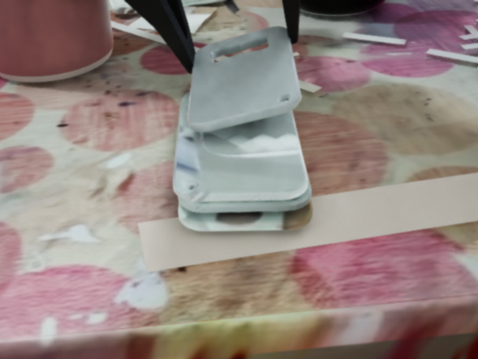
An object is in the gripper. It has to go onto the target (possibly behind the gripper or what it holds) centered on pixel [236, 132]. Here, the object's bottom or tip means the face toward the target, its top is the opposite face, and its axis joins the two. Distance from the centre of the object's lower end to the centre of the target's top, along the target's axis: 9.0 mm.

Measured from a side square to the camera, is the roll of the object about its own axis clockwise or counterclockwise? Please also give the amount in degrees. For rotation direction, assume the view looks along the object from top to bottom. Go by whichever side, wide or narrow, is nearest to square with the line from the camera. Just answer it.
Clockwise, 5 deg
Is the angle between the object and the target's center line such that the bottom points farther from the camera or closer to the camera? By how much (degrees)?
Farther, 2 deg
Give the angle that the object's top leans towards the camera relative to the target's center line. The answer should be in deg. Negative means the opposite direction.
2
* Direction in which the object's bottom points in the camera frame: [0.31, 0.72, 0.62]
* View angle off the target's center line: 60 deg
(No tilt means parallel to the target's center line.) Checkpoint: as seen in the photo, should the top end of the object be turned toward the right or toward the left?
right
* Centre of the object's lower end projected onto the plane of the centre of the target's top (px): (242, 98)
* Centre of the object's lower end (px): (242, 79)
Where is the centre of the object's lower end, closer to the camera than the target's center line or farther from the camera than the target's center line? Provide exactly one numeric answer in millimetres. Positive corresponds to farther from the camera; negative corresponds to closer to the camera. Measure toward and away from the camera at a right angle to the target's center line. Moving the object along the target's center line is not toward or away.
29.9
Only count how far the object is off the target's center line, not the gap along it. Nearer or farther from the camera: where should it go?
nearer
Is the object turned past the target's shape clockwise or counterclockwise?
clockwise
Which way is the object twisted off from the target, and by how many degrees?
Clockwise, 2°
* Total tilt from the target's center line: 14 deg
